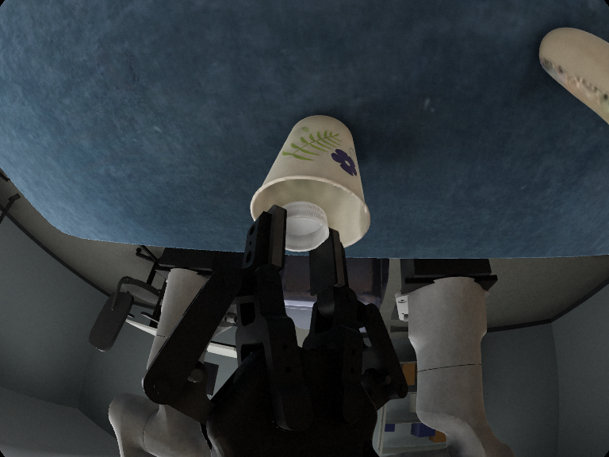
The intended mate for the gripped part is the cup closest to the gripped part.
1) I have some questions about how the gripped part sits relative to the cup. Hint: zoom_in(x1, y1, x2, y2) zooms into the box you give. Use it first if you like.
zoom_in(210, 50, 450, 290)
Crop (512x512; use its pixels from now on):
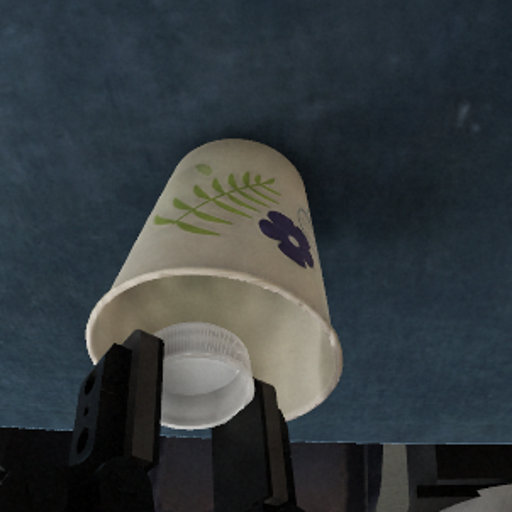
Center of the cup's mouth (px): (212, 363)
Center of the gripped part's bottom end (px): (191, 358)
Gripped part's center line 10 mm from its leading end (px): (193, 385)
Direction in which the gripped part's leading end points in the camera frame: [-0.06, -0.77, 0.64]
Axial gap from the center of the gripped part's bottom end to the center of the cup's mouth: 3.0 mm
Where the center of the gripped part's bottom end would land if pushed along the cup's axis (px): (193, 349)
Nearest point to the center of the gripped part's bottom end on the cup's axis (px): (210, 371)
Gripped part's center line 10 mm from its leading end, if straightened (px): (186, 387)
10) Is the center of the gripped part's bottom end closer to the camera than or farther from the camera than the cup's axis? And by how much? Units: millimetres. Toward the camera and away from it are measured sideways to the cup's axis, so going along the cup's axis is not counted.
4.9 mm closer
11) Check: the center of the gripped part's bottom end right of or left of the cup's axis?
Left
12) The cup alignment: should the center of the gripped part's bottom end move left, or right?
Right
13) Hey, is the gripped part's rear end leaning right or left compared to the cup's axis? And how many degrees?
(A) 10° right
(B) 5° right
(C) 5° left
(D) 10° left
A
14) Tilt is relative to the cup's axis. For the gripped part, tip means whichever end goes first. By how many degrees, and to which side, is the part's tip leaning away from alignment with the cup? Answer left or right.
10 degrees, left
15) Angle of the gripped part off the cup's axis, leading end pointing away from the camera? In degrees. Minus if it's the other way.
5
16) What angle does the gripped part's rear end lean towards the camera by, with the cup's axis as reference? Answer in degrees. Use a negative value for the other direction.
5
